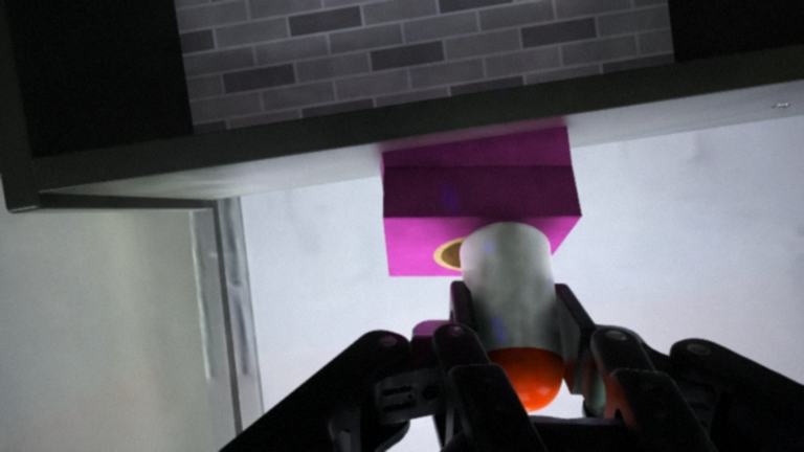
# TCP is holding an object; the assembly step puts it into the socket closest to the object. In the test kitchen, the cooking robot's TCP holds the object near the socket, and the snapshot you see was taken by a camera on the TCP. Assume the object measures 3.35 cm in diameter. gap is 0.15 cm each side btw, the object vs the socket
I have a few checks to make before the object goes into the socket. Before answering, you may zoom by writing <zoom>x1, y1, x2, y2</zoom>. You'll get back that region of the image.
<zoom>380, 132, 700, 452</zoom>
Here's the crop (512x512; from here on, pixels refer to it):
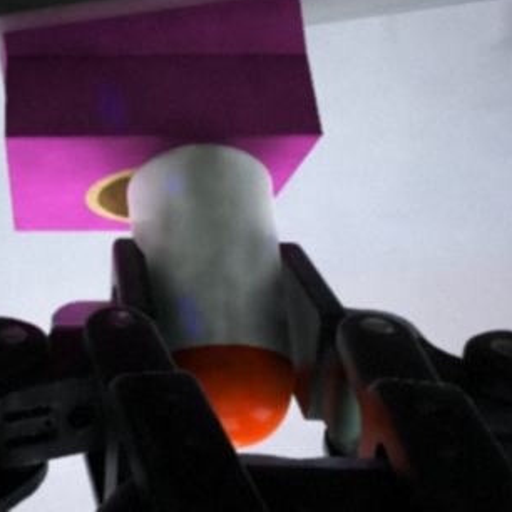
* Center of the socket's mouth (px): (163, 196)
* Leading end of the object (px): (197, 181)
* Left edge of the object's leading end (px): (129, 186)
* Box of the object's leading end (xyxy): [129, 140, 267, 216]
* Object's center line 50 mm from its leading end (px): (220, 389)
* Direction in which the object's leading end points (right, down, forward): [0.04, -0.80, 0.60]
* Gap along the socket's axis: 7 mm
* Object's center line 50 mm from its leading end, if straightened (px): (221, 399)
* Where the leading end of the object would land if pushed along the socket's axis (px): (194, 156)
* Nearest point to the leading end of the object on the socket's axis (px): (165, 219)
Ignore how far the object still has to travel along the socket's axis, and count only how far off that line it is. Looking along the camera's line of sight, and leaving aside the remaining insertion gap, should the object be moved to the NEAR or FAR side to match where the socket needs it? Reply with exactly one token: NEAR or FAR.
FAR
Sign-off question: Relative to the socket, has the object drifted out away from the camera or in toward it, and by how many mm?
In toward the camera, 24 mm
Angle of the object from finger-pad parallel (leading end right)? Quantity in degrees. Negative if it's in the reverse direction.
-0.1
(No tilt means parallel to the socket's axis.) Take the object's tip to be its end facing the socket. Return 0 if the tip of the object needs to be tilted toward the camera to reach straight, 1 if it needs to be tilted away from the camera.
0
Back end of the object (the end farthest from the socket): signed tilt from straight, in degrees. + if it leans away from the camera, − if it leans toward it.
-10.9°
